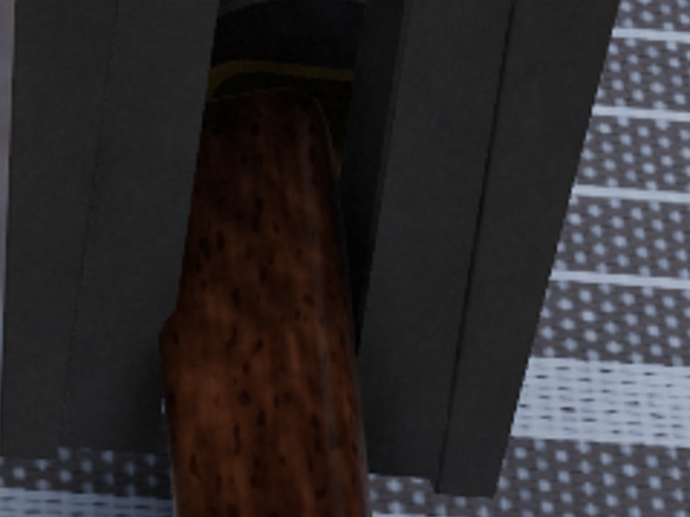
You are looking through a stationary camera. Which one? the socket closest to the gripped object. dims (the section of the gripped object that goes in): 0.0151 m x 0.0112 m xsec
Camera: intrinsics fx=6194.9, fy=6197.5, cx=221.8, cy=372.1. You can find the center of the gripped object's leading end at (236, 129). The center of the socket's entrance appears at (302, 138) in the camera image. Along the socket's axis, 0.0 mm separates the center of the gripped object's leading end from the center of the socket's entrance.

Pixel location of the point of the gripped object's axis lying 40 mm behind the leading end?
(267, 450)
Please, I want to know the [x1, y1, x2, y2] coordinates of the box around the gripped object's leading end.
[149, 76, 324, 181]
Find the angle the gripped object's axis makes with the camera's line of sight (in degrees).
37°
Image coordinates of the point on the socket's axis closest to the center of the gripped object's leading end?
(302, 139)
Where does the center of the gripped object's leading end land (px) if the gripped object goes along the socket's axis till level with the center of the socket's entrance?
(236, 129)
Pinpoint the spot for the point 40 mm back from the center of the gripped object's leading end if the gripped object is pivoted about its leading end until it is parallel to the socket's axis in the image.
(266, 452)
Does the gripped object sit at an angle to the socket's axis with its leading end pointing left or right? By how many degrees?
0°
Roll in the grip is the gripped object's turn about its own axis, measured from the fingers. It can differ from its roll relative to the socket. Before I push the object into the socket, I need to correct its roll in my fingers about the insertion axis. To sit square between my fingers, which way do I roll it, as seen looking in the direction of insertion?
Clockwise
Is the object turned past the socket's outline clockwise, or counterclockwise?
counterclockwise
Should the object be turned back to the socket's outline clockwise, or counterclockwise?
clockwise
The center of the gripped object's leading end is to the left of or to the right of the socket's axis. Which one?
left
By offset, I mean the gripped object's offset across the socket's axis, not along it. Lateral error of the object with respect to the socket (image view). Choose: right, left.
Left
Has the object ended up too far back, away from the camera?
No
